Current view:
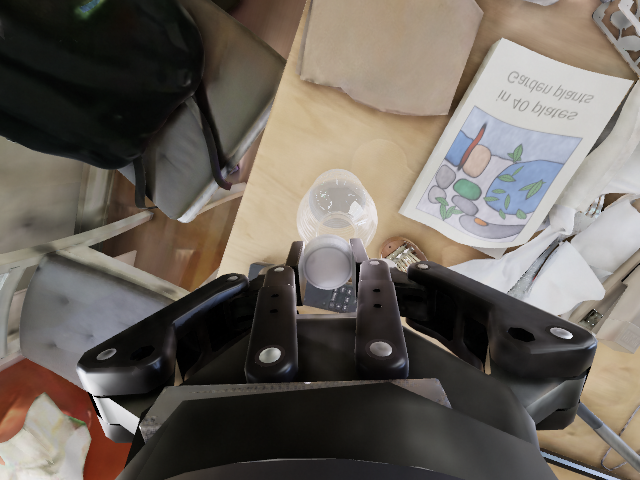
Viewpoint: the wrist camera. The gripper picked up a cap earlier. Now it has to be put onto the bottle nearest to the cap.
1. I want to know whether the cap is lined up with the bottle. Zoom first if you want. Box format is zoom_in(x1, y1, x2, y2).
zoom_in(270, 200, 380, 310)
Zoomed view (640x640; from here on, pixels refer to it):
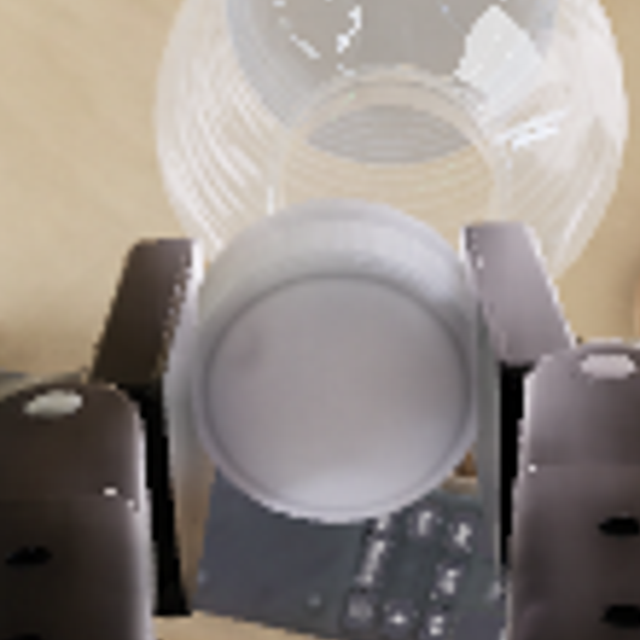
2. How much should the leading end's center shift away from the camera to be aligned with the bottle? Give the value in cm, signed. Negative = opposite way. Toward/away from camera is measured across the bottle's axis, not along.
-0.66
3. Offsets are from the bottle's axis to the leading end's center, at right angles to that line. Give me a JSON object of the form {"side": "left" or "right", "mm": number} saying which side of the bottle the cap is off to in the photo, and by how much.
{"side": "left", "mm": 4.2}
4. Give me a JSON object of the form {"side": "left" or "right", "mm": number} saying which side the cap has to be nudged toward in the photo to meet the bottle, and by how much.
{"side": "right", "mm": 4.2}
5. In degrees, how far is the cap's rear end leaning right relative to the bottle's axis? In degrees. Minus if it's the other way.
2.6
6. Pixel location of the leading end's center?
(337, 337)
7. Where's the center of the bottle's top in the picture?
(387, 189)
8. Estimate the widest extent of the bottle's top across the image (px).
248 px
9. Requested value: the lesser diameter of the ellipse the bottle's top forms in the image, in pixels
237 px
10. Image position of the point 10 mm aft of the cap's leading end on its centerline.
(338, 383)
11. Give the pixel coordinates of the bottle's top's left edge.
(262, 181)
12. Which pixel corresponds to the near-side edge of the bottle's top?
(395, 66)
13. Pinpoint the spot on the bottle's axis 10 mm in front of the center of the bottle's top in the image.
(386, 214)
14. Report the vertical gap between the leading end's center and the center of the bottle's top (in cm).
3.00 cm
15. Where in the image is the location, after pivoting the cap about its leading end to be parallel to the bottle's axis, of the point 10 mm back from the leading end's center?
(333, 376)
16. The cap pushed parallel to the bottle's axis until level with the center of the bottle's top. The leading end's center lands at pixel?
(346, 243)
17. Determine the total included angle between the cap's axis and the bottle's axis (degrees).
4.7 degrees
